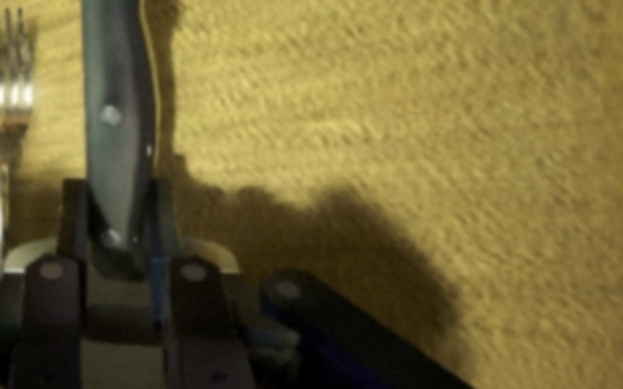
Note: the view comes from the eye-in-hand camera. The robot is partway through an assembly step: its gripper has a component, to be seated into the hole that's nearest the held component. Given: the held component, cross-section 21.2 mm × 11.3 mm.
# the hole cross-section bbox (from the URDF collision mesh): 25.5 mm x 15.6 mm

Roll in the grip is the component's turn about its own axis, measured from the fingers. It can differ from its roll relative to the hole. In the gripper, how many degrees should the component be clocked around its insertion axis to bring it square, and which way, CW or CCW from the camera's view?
11.3° CCW
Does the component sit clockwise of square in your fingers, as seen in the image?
Yes
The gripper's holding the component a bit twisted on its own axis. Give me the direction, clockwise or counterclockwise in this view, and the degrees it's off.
Clockwise, 11.3°
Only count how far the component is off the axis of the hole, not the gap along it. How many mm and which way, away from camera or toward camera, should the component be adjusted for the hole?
7 mm toward the camera.
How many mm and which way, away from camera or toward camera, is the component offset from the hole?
7 mm away from the camera.
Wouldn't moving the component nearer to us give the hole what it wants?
Yes
